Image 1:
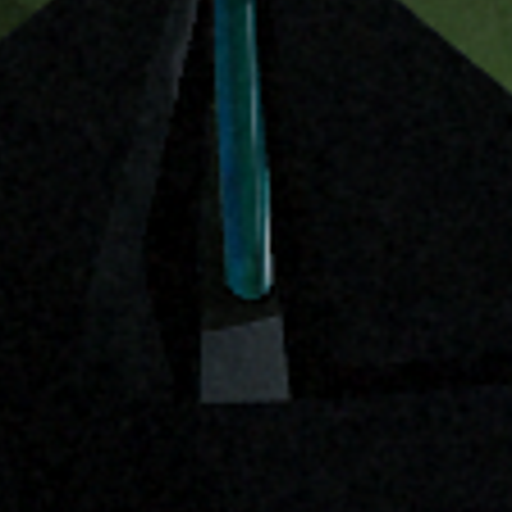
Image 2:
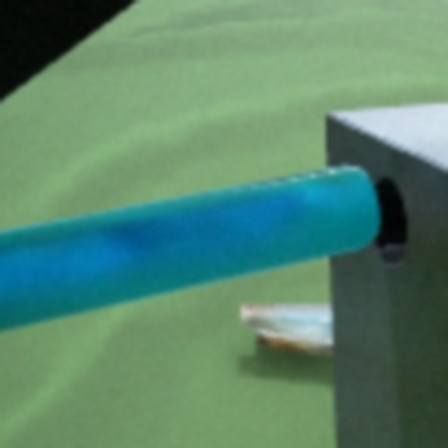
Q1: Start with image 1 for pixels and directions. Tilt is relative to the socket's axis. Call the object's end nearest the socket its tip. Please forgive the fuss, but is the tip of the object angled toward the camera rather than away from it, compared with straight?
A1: Yes

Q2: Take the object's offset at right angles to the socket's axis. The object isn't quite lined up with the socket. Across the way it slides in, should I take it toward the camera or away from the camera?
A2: away

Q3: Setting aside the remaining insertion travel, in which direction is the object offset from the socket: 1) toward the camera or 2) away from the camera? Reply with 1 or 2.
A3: 1
